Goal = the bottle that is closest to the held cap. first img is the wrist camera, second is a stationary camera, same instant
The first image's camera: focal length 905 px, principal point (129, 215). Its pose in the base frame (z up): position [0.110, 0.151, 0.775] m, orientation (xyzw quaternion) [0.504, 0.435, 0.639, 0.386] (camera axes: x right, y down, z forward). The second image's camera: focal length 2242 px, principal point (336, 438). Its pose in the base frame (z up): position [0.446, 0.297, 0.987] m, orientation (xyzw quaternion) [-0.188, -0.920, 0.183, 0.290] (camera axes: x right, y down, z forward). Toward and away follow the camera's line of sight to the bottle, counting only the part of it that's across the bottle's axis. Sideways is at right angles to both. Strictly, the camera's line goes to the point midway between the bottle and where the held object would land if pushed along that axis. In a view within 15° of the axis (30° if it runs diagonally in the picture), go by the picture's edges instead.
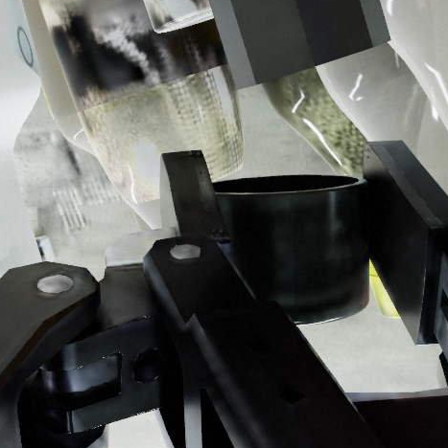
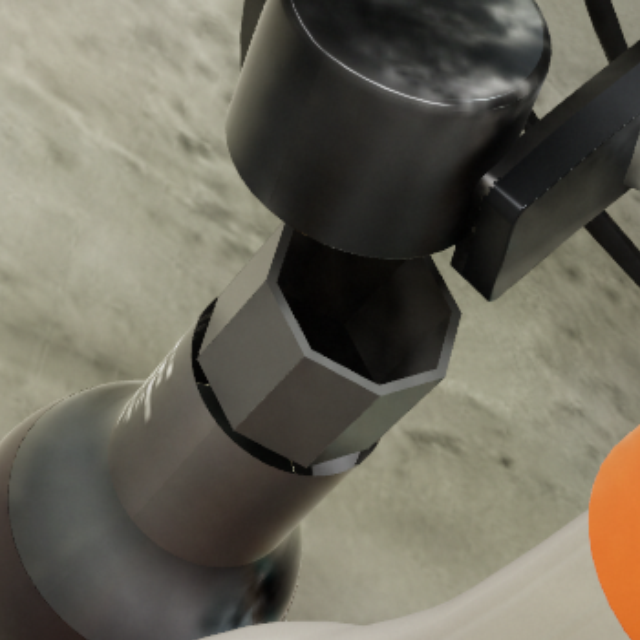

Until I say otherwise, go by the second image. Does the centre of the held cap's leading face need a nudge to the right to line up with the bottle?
Yes
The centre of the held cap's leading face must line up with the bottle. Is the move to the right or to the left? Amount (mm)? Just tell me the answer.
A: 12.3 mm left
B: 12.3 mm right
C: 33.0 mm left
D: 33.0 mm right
B
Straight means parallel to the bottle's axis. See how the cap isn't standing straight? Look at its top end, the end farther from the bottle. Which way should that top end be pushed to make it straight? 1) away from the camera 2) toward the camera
2
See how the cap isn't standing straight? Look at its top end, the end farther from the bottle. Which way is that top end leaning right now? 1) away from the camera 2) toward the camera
1
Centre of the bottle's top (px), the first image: (312, 65)
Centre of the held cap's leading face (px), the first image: (277, 182)
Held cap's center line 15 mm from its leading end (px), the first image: (281, 259)
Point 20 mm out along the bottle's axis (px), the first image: (343, 170)
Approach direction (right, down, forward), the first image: [-0.31, -0.94, -0.11]
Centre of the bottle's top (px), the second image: (365, 296)
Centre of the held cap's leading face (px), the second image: (356, 158)
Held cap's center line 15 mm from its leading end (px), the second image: (396, 66)
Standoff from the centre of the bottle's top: 19.1 mm
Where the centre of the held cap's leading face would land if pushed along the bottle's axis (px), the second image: (285, 240)
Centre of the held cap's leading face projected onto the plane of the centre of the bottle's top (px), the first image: (248, 86)
